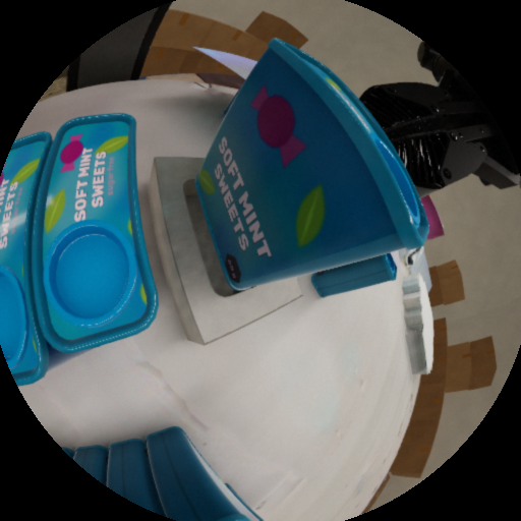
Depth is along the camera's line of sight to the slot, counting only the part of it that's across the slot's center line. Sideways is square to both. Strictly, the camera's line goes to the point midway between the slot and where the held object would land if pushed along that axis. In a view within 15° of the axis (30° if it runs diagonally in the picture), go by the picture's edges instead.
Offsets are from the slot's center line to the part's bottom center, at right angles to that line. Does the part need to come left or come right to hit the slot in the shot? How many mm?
Left, 3.5 mm
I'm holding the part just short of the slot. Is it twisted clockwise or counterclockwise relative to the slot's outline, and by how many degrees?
Counterclockwise, 2 degrees.
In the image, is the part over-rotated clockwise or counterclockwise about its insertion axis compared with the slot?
counterclockwise
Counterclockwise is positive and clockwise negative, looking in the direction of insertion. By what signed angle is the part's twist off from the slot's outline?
+2°
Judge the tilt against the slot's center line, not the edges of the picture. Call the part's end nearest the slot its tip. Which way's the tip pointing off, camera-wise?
Away from the camera.
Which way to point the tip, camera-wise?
Toward the camera.
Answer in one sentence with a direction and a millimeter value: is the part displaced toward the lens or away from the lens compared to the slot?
It is displaced 3.0 mm away from the lens.
